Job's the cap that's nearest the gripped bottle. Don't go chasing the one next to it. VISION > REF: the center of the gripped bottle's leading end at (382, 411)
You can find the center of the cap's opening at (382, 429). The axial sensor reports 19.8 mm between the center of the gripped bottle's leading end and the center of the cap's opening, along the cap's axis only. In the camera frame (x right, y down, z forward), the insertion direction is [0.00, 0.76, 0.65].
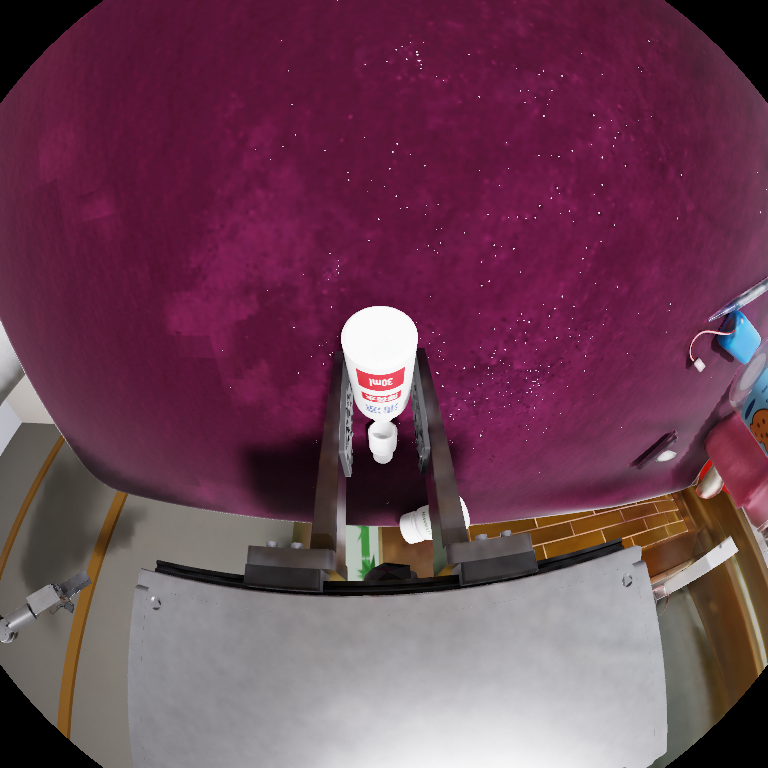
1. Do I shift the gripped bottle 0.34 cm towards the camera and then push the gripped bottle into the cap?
Not yet. That move goes the wrong way. Tilt the gripped bottle's tail end 24° away from the camera, pivoting on its leading end. Move the gripped bottle 0.34 cm away from the camera. Then slide it straight in.
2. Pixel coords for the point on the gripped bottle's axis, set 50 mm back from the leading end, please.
(380, 371)
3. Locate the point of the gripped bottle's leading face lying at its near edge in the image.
(382, 423)
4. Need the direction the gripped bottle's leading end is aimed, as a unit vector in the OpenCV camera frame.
[0.01, 0.44, 0.90]
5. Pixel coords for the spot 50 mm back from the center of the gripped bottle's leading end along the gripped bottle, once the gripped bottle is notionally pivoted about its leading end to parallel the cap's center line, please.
(381, 338)
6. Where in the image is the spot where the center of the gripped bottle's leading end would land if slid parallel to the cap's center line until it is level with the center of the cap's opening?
(382, 433)
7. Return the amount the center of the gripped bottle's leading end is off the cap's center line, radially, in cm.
0.34 cm
